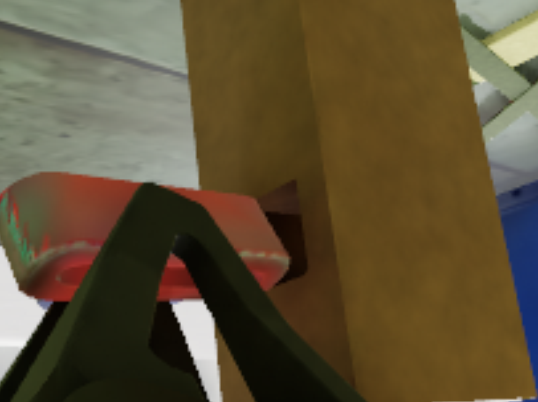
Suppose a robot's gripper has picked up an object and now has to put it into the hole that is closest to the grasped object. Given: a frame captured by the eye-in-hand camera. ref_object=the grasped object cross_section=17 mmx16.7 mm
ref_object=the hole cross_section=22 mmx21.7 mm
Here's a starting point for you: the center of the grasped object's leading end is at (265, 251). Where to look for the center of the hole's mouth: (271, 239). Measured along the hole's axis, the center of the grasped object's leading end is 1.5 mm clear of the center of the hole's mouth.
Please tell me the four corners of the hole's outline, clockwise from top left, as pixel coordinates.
(237, 208), (295, 178), (308, 273), (247, 296)

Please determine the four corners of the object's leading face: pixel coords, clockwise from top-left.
(261, 209), (295, 266), (269, 293), (237, 236)

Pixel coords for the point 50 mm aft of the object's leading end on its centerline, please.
(84, 239)

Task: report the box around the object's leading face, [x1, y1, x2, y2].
[237, 209, 295, 293]

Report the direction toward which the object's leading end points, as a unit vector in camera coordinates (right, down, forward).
[0.70, 0.08, 0.71]

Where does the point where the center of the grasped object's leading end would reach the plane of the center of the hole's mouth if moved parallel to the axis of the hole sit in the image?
(270, 251)

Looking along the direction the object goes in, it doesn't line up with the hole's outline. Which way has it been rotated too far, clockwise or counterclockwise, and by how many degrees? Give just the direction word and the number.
counterclockwise 24.4

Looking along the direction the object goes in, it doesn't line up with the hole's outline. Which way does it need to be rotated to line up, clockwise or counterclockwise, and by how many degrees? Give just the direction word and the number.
clockwise 24.4

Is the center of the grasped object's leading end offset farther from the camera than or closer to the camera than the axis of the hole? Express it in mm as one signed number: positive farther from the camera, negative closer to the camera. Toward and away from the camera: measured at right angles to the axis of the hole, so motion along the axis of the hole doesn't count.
0

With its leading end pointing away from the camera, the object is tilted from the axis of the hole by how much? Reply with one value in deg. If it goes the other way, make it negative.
+9.5

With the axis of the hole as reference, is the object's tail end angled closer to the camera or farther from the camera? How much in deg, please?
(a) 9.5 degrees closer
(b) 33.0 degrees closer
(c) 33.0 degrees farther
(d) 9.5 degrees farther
a

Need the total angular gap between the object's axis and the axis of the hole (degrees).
9.5 degrees
